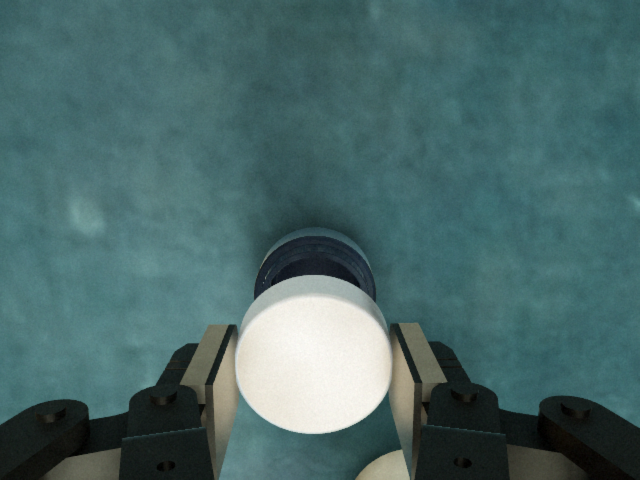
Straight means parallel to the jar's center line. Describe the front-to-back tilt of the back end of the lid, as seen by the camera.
Leaning away from the camera
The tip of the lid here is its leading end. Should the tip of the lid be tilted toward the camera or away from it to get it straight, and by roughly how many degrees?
Away from the camera, 9°
